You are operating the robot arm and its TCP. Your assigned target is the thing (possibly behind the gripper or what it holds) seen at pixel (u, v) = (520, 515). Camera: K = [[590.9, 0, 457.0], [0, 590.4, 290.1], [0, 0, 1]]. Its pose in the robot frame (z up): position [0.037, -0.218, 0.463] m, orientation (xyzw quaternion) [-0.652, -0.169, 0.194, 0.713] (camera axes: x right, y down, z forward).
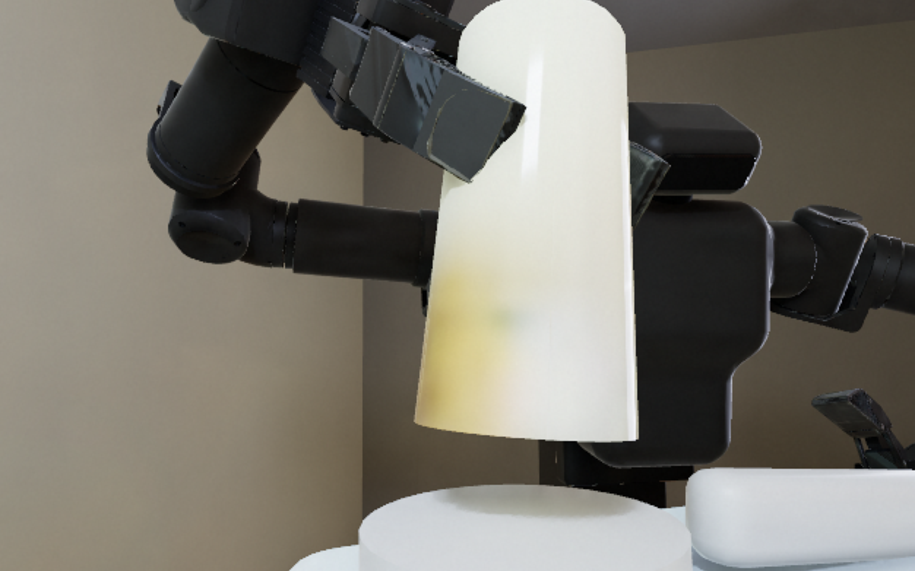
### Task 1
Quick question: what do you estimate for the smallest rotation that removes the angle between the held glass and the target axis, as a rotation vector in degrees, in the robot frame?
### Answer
[5, -2, 0]
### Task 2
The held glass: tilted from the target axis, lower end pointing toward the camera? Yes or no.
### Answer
Yes
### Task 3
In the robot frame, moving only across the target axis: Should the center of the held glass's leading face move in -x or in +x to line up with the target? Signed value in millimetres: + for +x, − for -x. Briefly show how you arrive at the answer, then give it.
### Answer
Move right ≈ -1.7 mm, along [0.91, 0.40, 0.00]
Move away from the camera ≈ -1.9 mm, along [-0.40, 0.91, 0.00]
x: -1.7 × 0.91 + -1.9 × -0.4 = -0.8 mm
=> -0.8
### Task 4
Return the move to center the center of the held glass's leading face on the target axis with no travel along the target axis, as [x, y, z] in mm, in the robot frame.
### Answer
[-0.8, -2.4, 0.0]
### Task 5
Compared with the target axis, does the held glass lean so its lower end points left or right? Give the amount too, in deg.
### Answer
4° left
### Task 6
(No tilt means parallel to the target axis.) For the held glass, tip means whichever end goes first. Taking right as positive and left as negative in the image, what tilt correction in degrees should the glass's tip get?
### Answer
4°
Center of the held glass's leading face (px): (524, 428)
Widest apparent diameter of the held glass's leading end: 224 px
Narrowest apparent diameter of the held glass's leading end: 17 px
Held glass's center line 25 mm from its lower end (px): (527, 346)
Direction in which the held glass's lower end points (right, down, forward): [-0.06, 0.99, -0.15]
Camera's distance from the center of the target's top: 19.1 cm
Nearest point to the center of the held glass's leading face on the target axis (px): (518, 429)
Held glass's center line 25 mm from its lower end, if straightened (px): (522, 346)
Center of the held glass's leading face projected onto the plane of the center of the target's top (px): (526, 514)
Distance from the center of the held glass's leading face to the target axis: 2.5 mm
